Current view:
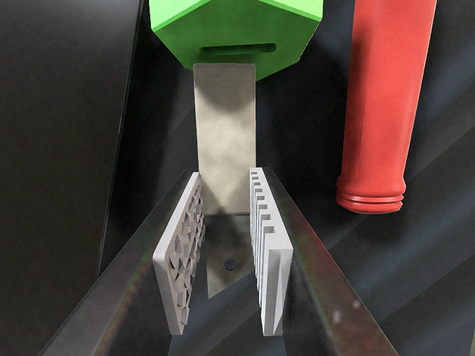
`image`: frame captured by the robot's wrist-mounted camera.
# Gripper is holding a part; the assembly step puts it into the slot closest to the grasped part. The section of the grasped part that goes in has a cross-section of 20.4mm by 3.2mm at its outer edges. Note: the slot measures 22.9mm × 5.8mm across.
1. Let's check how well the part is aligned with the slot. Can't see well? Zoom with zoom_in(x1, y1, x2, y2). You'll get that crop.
zoom_in(60, 10, 320, 270)
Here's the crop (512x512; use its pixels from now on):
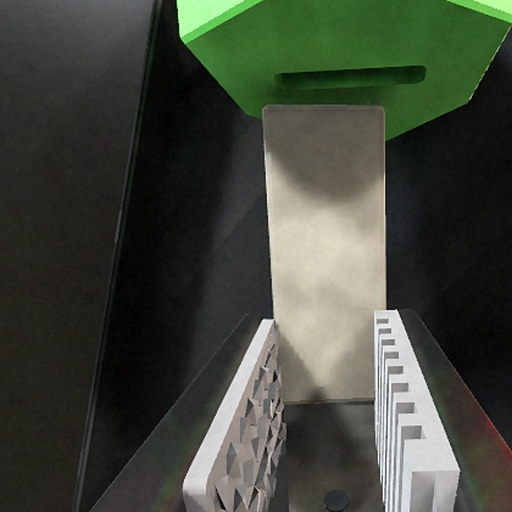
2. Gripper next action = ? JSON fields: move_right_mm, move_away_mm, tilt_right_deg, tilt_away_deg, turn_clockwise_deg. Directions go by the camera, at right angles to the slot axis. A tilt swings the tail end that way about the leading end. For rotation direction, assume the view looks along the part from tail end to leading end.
{"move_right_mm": 3.9, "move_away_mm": -3.0, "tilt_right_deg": 1, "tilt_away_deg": 0, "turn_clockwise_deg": -8}
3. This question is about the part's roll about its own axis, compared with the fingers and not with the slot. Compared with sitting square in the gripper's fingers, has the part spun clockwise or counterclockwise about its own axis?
Clockwise
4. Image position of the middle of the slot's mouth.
(350, 78)
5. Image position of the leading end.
(325, 98)
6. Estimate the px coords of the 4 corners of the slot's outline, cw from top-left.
(271, 73), (428, 64), (423, 83), (280, 90)
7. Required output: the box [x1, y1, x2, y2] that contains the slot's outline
[271, 64, 428, 90]
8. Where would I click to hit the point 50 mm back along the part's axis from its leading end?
(328, 395)
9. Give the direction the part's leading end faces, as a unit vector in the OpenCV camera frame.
[0.00, -0.99, -0.17]
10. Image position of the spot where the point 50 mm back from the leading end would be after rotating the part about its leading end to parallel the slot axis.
(334, 394)
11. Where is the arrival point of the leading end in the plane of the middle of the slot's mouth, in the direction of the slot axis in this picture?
(325, 87)
